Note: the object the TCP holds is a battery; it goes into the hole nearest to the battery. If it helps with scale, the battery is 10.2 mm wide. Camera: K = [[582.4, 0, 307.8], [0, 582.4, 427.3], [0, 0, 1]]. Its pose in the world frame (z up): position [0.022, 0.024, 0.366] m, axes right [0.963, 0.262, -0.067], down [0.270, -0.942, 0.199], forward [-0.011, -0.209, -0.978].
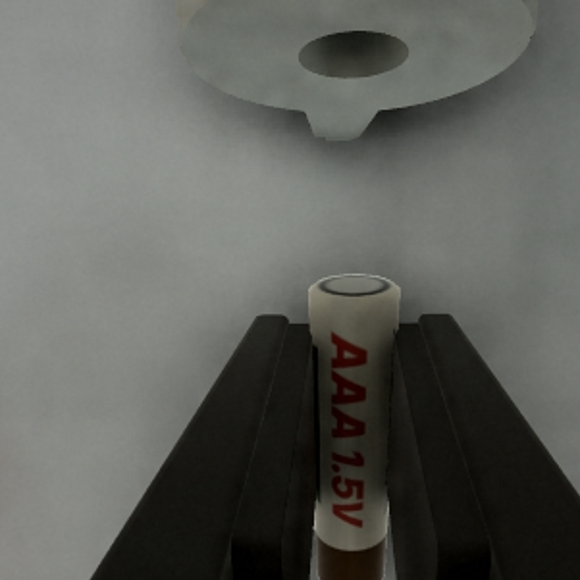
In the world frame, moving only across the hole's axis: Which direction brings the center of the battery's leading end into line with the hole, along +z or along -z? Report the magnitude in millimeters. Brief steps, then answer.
Move right ≈ -0.2 mm, along [0.96, 0.27, 0.01]
Move to the far side ≈ -0.5 mm, along [0.01, 0.00, -1.00]
z: -0.2 × 0.01 + -0.5 × -1.0 = 0.5 mm
=> +z, 0.5 mm
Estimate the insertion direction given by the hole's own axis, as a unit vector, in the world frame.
[-0.27, 0.96, 0.00]
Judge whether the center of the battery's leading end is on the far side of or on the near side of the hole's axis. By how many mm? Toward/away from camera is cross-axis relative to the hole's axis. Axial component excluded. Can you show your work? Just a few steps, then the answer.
Leading end at [354, 284], hole at [353, 56]
Gap along the axis ≈ 22.7 mm
Pushed straight in, it lands at [354, 58]
Its miss has a component of 2.0 px to the far side
Scale that way ≈ 4.1 px/mm
Offset = 2.0 / 4.1 = 0.5 mm
=> Far side, 0.5 mm
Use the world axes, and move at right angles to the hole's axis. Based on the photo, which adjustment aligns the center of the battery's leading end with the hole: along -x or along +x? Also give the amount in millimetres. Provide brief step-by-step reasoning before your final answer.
Move right ≈ -0.2 mm, along [0.96, 0.27, 0.01]
Move to the far side ≈ -0.5 mm, along [0.01, 0.00, -1.00]
x: -0.2 × 0.96 + -0.5 × 0.01 = -0.2 mm
=> -x, 0.2 mm
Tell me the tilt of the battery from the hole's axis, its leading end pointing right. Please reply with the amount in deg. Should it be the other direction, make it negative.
1
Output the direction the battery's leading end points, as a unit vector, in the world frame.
[-0.25, 0.91, 0.32]
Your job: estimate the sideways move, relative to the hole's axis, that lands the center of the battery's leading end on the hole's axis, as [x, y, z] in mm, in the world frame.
[-0.2, 0.0, 0.5]
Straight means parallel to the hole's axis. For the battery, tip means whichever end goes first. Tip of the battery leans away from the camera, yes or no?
No
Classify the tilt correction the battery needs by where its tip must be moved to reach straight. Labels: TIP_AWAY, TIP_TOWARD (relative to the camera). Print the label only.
TIP_AWAY
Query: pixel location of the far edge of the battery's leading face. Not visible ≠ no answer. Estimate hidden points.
[354, 271]
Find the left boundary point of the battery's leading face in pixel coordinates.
[308, 284]
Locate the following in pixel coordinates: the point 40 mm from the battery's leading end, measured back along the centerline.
[350, 555]
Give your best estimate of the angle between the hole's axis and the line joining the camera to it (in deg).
69°
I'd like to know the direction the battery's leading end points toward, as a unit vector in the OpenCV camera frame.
[-0.03, -0.86, -0.50]
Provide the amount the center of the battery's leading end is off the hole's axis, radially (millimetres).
0.5 mm
